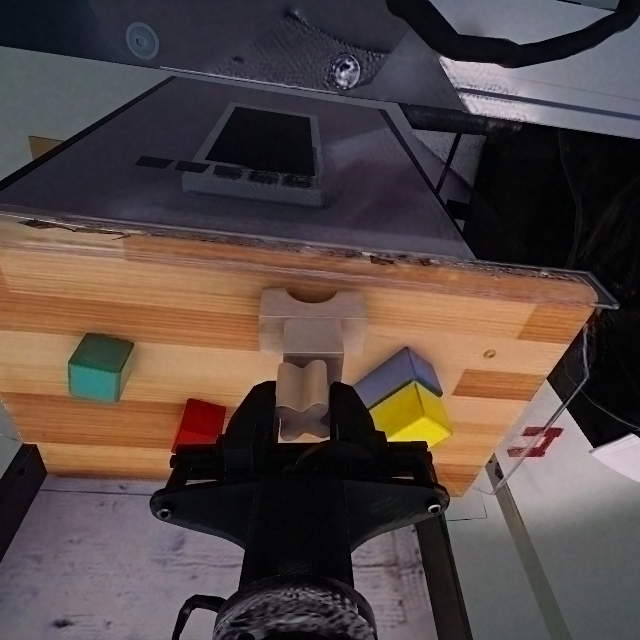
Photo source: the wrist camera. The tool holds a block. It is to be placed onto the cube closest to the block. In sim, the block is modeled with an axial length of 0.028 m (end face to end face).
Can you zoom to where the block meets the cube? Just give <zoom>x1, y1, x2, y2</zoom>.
<zoom>230, 340, 390, 500</zoom>
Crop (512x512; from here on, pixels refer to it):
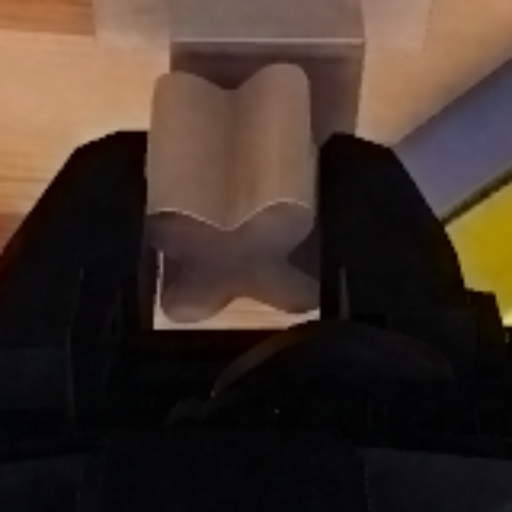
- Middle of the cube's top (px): [265, 108]
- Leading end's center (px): [237, 123]
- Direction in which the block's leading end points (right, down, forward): [-0.02, -0.59, 0.81]
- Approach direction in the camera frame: [-0.04, -0.62, 0.78]
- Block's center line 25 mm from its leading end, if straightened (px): [238, 252]
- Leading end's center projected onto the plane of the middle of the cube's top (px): [237, 108]
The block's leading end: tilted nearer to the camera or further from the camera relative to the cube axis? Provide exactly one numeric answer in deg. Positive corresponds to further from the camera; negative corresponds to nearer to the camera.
2
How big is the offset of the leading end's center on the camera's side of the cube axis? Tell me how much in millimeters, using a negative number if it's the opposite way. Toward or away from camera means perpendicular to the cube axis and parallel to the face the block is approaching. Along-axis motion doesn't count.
0.3
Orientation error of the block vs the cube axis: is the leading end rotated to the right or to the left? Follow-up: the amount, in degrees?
Right, 1°
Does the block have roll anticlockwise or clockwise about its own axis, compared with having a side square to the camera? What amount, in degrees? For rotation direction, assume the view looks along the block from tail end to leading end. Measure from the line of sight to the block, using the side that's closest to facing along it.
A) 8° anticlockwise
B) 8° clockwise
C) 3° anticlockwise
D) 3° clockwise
A
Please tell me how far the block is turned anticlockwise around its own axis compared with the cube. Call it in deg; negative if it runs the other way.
9
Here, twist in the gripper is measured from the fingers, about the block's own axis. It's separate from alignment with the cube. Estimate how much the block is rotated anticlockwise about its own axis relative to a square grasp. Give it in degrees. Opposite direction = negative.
7
